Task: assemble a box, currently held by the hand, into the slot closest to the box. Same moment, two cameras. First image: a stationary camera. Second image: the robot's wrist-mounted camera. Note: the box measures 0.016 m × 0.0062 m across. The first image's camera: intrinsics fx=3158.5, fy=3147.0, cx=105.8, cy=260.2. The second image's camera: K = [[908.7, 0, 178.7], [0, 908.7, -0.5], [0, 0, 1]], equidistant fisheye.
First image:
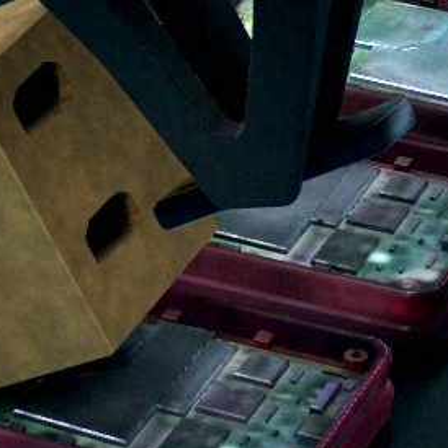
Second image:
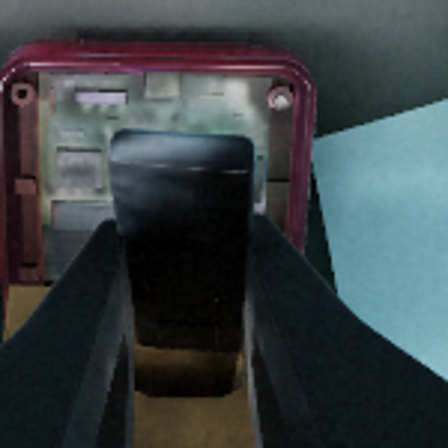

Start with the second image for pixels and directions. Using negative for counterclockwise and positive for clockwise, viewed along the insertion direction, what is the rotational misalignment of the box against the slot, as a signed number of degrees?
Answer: +7°

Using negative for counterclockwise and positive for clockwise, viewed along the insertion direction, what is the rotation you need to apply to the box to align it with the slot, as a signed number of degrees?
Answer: -7°

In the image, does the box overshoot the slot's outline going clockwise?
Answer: Yes.

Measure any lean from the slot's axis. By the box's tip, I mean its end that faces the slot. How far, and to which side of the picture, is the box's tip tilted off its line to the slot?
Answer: 4° to the right

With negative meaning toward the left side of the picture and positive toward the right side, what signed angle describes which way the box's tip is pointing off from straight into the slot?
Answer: +4°

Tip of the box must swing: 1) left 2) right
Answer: 1

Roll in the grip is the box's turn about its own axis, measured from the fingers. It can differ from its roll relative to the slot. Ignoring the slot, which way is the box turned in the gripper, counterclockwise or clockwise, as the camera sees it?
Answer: It's turned clockwise in the gripper.
